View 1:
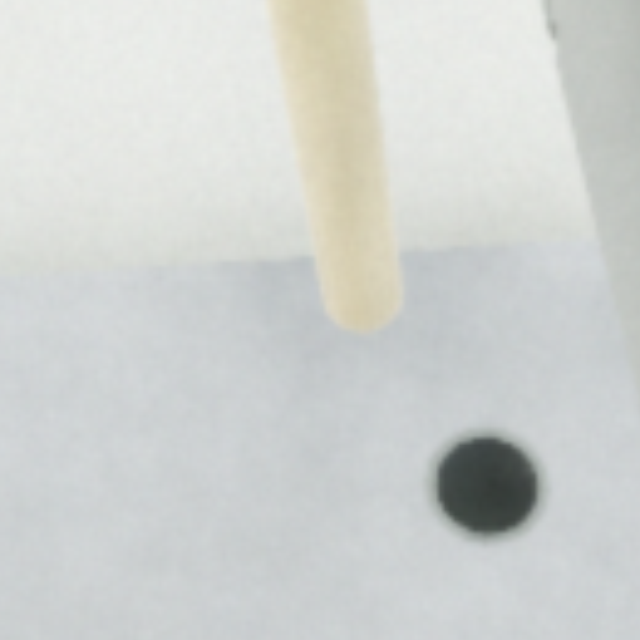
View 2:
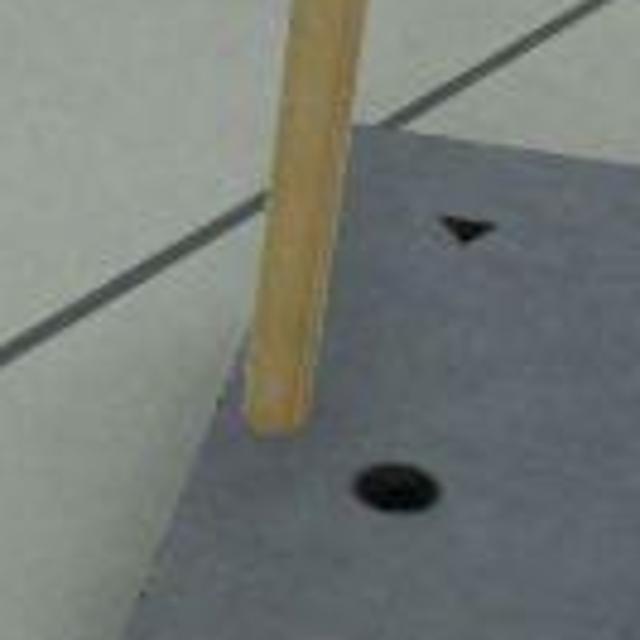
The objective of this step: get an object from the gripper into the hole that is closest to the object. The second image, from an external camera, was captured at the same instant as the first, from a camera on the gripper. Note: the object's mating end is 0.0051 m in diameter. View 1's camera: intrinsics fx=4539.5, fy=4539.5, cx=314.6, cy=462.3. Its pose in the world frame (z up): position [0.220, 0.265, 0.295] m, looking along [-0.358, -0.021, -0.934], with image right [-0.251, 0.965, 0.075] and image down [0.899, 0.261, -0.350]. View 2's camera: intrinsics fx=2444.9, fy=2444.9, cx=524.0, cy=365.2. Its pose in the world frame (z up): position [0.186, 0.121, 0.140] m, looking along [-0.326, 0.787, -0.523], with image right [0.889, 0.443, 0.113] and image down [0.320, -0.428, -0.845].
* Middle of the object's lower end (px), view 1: (363,297)
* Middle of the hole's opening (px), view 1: (487,485)
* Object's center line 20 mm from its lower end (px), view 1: (346,191)
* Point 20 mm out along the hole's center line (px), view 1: (524,369)
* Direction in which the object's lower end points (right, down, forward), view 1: [0.06, 0.27, 0.96]
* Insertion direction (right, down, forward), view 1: [-0.07, 0.35, 0.93]
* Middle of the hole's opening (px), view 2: (396,488)
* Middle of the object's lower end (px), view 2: (274,417)
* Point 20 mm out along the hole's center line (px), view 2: (418,277)
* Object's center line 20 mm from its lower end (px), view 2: (302,211)
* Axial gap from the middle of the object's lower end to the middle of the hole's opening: 10.4 mm
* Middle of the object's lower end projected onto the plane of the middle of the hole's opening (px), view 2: (266,526)
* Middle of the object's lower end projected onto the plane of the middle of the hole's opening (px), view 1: (349,359)
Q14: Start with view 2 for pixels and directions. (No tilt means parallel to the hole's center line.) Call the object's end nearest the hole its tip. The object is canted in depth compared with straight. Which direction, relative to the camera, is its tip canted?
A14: Away from the camera
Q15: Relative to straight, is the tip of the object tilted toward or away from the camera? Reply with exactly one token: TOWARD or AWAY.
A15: AWAY
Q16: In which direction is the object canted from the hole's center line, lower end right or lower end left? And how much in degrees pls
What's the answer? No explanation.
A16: 3° left
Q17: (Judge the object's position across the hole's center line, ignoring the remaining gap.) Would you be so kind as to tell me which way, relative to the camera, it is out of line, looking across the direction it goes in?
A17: Toward the camera
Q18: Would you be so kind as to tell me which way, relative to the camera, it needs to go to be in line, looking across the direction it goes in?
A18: Away from the camera
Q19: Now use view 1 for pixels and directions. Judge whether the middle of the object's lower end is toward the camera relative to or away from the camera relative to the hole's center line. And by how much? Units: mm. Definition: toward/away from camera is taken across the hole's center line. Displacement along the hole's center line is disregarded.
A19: 5.9 mm away
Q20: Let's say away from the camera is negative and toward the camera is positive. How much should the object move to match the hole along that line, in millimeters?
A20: +5.9 mm
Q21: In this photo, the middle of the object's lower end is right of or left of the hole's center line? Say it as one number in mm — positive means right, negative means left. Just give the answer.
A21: -10.6
